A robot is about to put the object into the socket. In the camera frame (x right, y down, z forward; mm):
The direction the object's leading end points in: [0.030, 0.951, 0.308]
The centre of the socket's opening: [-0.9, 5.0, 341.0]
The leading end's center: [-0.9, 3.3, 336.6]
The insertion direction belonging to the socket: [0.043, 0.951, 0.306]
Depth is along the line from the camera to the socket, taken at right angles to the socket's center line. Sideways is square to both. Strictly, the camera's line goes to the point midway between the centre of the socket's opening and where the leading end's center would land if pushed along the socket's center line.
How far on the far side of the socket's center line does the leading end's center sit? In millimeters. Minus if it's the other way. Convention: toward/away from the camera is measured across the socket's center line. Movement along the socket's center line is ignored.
-3.6
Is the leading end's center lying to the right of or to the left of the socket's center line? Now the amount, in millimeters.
0.0 mm
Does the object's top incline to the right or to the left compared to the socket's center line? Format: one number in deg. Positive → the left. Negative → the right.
-0.7
